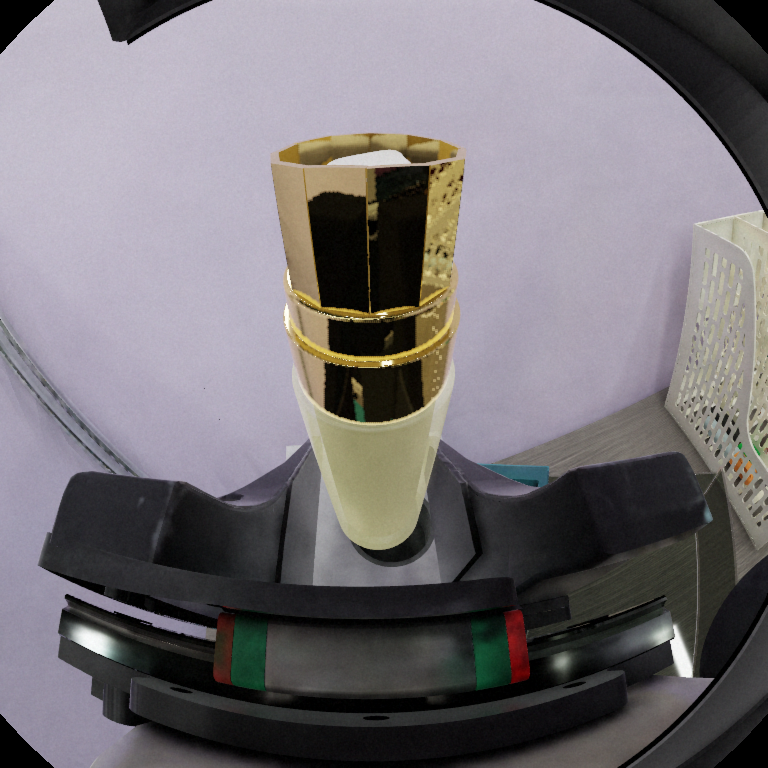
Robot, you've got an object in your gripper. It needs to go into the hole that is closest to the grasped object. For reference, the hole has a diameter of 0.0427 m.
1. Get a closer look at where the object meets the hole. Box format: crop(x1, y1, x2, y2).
crop(140, 250, 580, 690)
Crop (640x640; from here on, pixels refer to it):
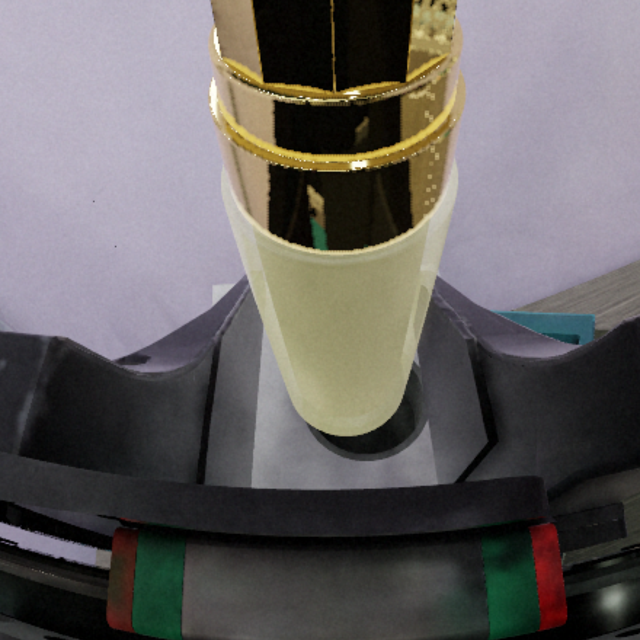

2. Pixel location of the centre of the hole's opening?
[366, 399]

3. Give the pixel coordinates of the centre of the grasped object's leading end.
[346, 381]

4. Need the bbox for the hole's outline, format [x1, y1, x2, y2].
[308, 347, 423, 454]

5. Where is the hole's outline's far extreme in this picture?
[364, 347]

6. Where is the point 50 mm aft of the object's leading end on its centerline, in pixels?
[344, 321]

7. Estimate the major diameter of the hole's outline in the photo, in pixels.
115 px

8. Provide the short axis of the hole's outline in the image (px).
106 px

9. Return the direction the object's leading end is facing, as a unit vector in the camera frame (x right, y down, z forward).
[0.00, 0.65, 0.76]

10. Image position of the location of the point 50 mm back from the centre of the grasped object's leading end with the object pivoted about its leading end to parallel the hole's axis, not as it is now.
[341, 320]

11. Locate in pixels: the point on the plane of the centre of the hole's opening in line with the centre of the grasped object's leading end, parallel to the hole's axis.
[347, 389]

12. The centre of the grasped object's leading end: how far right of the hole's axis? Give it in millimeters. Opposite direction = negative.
-7.1

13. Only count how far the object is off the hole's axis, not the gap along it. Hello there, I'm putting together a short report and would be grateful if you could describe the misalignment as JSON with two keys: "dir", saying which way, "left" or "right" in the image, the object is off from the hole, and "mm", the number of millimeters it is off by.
{"dir": "left", "mm": 7.1}

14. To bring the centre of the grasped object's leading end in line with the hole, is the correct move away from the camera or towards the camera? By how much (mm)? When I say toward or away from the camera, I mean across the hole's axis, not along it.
towards, 4.0 mm

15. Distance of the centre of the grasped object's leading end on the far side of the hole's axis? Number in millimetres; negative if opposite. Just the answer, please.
+4.0

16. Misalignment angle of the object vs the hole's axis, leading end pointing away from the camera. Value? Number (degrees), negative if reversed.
+1

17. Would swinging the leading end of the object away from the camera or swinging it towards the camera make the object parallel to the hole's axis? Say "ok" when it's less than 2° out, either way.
ok
